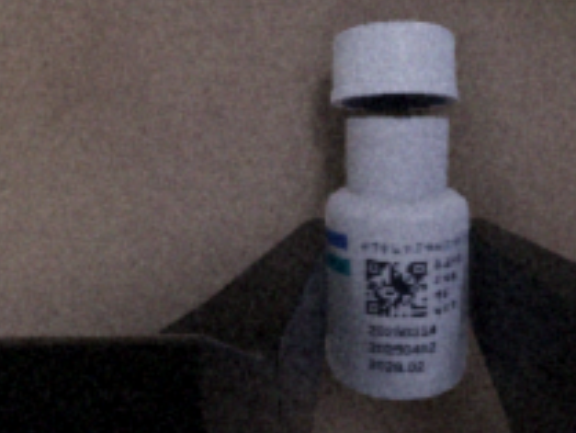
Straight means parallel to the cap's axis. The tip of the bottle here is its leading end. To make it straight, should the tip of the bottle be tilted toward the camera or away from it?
The tip should be tilted 8° away from the camera.
